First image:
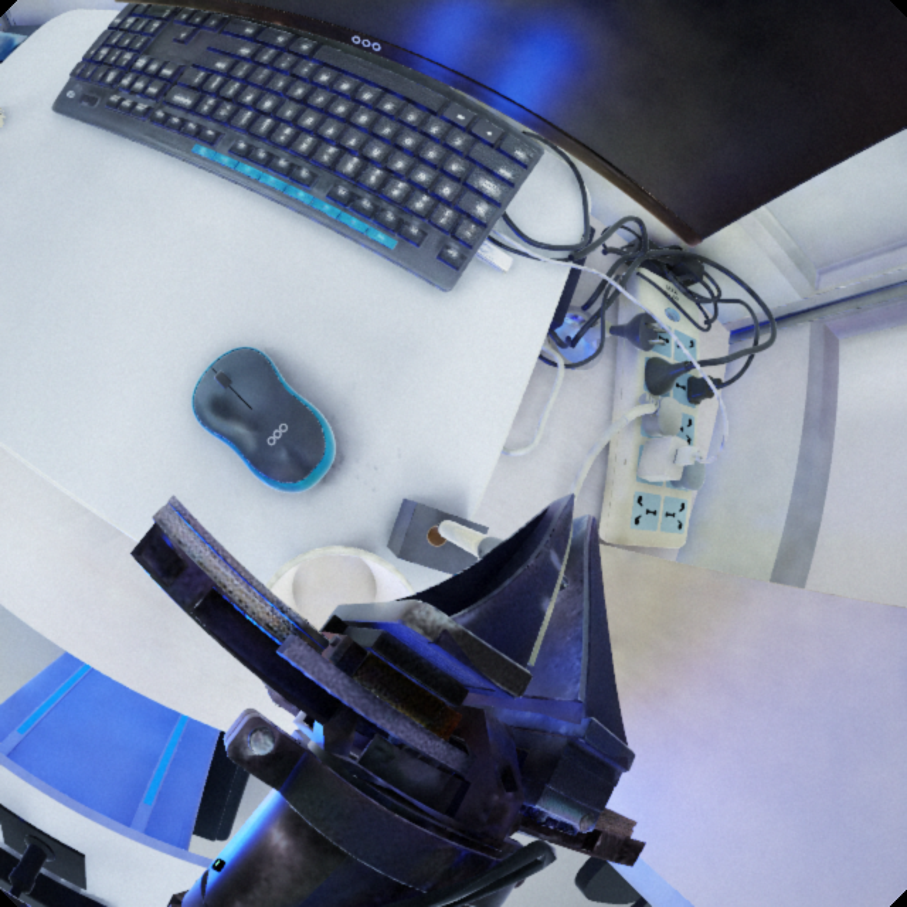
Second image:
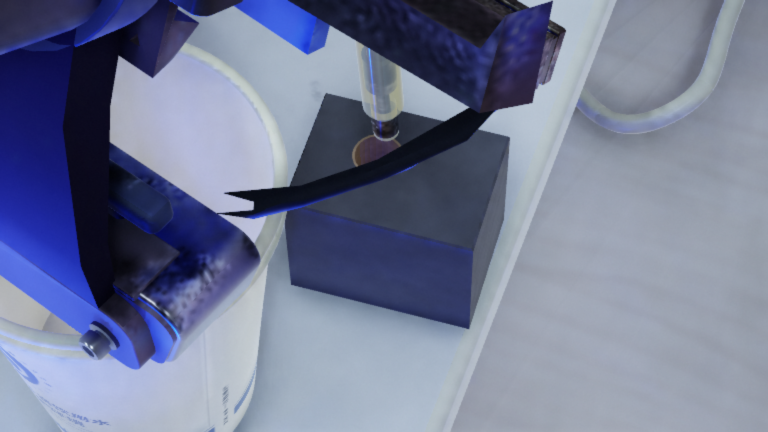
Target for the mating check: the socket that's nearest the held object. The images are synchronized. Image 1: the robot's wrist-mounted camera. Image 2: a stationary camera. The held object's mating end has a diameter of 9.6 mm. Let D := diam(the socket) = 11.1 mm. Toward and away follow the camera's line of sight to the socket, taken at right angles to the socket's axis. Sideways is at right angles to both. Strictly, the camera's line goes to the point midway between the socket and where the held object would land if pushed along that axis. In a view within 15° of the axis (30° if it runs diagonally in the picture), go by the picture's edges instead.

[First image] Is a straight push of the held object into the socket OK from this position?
No. Tilt the held object's back end 3° to the far side, pivoting on its leading end. Move the held object 5.9 mm toward the bottom of the picture. Then push it straight in.
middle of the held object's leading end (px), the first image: (442, 526)
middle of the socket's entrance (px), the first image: (437, 535)
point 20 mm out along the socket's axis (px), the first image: (447, 541)
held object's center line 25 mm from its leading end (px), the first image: (454, 532)
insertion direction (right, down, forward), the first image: [-0.31, 0.04, 0.95]
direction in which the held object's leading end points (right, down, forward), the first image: [-0.26, 0.04, 0.96]
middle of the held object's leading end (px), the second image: (386, 130)
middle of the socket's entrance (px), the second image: (378, 155)
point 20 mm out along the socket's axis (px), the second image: (376, 106)
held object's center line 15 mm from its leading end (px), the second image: (382, 93)
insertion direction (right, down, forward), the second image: [0.01, 0.53, 0.85]
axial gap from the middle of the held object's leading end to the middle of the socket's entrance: 2.0 mm
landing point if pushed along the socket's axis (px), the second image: (386, 135)
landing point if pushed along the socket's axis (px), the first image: (441, 526)
